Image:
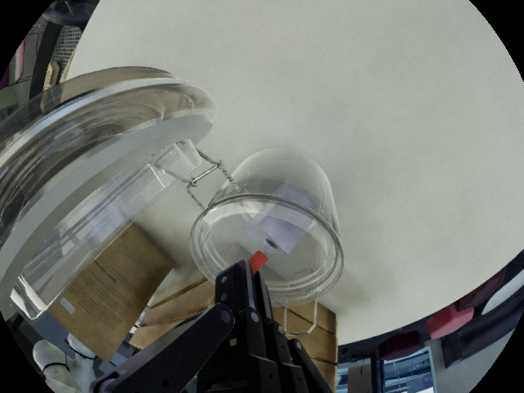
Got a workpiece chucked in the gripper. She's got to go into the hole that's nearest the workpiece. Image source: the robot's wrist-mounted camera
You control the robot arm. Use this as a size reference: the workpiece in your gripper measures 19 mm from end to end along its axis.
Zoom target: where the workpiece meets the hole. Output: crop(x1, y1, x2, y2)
crop(220, 190, 320, 290)
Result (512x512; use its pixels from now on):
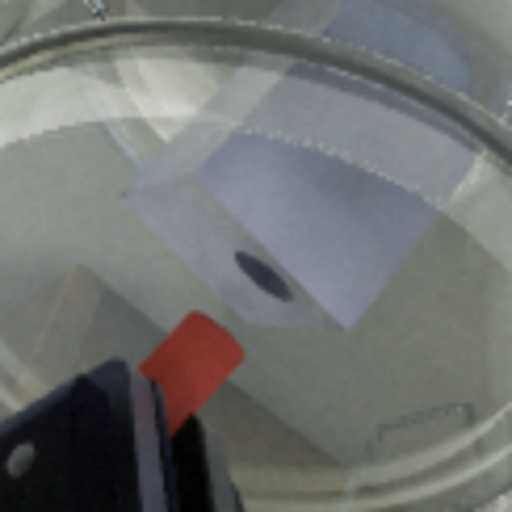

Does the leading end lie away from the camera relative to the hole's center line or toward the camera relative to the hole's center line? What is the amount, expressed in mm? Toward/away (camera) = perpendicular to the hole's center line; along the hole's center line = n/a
Toward, 2.6 mm

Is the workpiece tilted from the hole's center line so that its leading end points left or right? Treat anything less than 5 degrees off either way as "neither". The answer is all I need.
neither

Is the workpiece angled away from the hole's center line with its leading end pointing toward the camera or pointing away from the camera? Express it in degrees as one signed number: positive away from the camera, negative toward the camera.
0

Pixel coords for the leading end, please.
[219, 332]

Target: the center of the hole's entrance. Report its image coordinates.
[263, 276]

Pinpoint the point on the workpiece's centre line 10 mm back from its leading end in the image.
[169, 389]

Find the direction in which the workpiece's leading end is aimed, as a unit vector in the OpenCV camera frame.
[0.64, -0.65, 0.42]

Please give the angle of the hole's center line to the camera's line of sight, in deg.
73 degrees

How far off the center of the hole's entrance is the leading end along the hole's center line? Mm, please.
10.5 mm

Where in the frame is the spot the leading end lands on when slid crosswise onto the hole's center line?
[214, 334]

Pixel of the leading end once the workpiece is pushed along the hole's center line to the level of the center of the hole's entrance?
[269, 274]
